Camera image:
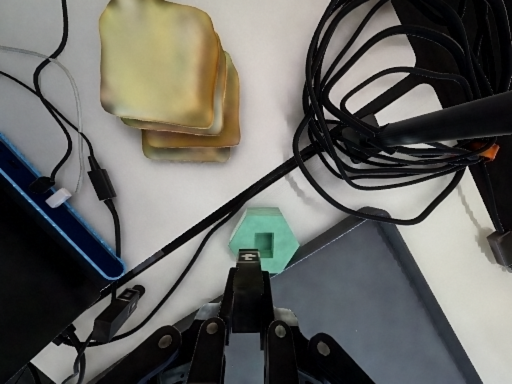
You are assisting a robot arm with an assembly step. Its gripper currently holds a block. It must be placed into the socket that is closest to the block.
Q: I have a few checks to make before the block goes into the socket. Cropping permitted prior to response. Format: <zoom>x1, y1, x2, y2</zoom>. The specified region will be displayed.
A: <zoom>150, 140, 330, 320</zoom>
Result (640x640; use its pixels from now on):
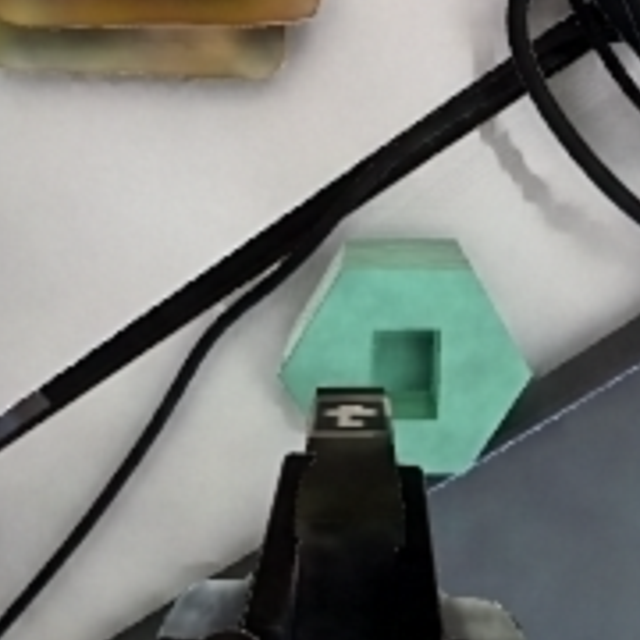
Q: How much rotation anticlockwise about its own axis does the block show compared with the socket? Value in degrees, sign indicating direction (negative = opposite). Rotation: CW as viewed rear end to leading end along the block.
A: -1
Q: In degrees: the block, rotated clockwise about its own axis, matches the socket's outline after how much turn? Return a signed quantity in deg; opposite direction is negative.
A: -1
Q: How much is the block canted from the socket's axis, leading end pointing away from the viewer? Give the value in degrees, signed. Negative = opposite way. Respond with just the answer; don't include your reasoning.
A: 6
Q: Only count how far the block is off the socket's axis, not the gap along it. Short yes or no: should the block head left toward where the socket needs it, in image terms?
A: No
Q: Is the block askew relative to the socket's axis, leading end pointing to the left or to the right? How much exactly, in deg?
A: left, 2 degrees
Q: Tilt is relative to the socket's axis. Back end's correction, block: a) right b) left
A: b
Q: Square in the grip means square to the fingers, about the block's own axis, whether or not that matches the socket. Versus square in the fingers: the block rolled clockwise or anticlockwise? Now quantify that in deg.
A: anticlockwise, 3 degrees
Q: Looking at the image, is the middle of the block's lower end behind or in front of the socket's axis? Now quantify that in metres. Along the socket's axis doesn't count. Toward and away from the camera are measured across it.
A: in front, 0.0088 m
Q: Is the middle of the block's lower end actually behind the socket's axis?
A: no
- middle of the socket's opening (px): (405, 375)
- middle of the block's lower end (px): (350, 420)
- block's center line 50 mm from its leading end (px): (348, 537)
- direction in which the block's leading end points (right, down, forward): [-0.04, -0.06, 1.00]
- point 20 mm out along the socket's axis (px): (409, 406)
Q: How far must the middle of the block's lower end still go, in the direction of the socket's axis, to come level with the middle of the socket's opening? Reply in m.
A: Hard to tell at this size: about 0.0230 to 0.0450 m. A closer look would help.
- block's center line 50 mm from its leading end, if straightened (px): (342, 563)
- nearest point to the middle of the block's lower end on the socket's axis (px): (414, 445)
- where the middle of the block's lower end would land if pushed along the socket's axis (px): (353, 355)
